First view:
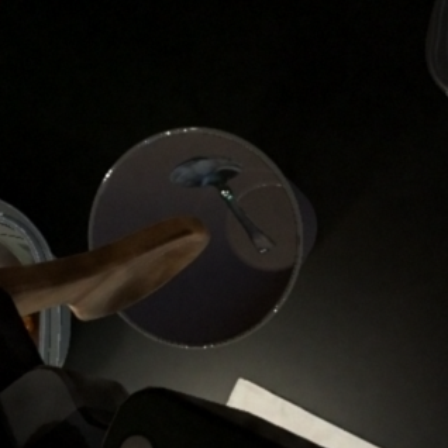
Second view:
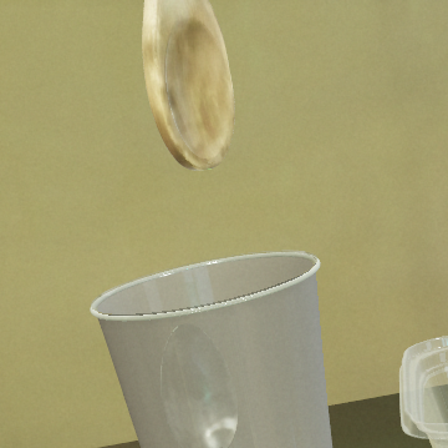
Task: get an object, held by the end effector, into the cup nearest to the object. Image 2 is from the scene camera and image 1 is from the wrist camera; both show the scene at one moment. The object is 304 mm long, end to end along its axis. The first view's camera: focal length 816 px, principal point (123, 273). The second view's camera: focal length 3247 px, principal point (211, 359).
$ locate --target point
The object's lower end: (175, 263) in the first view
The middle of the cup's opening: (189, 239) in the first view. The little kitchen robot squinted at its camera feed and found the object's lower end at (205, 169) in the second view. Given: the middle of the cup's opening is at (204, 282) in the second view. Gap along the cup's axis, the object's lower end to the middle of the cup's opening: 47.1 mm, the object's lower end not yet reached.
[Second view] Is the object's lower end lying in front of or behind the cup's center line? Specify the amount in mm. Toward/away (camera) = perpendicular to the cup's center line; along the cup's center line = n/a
5.3 mm in front
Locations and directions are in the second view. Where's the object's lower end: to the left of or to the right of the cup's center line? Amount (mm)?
10.1 mm right
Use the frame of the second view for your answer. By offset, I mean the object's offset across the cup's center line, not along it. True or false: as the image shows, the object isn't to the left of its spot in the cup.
True
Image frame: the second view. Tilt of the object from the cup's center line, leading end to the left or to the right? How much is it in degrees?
3° left
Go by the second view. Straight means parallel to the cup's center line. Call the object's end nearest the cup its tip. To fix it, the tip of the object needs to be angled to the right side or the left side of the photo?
It needs to be angled to the right side.
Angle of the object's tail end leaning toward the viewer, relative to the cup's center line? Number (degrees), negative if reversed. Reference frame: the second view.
-1
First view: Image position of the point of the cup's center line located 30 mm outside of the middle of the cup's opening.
(167, 242)
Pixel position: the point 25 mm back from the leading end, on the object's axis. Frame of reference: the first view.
(157, 268)
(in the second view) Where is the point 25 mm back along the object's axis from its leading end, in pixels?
(196, 109)
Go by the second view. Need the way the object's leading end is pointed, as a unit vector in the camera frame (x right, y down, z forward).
[0.14, 0.97, 0.19]
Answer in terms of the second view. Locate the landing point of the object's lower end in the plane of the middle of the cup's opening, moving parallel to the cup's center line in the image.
(228, 279)
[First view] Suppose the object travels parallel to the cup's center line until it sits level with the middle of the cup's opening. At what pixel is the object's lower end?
(209, 255)
